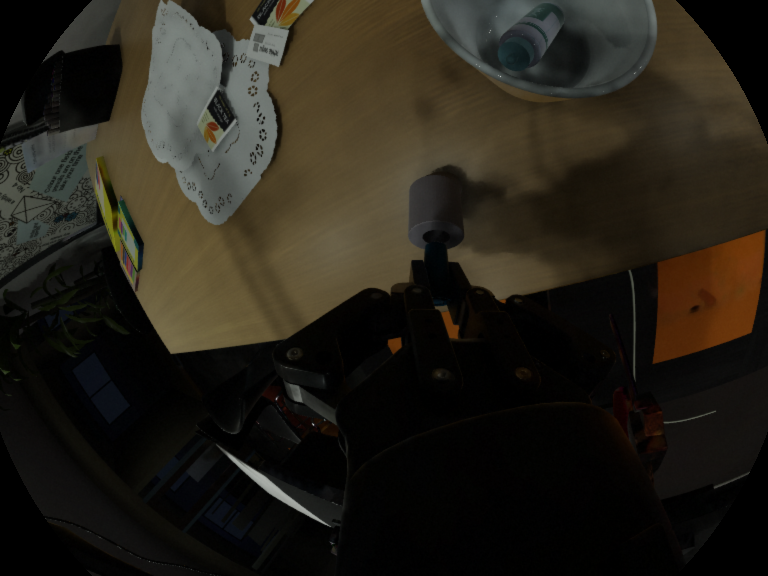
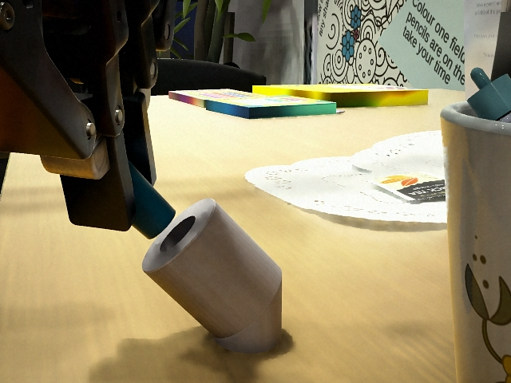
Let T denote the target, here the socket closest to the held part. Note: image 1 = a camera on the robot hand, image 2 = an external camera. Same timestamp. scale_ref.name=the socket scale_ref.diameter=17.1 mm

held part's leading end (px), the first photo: (435, 246)
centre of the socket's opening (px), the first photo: (436, 237)
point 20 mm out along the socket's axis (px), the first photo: (436, 266)
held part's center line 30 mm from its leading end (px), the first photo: (436, 293)
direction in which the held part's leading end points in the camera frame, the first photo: [0.07, -0.94, 0.34]
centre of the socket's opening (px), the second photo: (177, 233)
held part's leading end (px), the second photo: (162, 225)
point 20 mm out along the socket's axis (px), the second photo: (137, 194)
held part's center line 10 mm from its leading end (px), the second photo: (141, 206)
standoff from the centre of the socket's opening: 5.7 mm
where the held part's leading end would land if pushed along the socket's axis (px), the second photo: (173, 236)
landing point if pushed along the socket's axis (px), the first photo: (435, 238)

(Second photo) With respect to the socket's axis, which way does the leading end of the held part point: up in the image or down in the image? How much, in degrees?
up, 1°

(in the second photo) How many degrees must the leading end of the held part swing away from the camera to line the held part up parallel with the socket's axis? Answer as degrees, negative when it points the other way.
1

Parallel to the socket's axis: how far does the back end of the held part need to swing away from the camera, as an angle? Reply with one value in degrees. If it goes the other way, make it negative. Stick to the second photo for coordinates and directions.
-1

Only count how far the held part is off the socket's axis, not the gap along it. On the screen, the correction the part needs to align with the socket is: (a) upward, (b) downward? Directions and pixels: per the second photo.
(a) upward
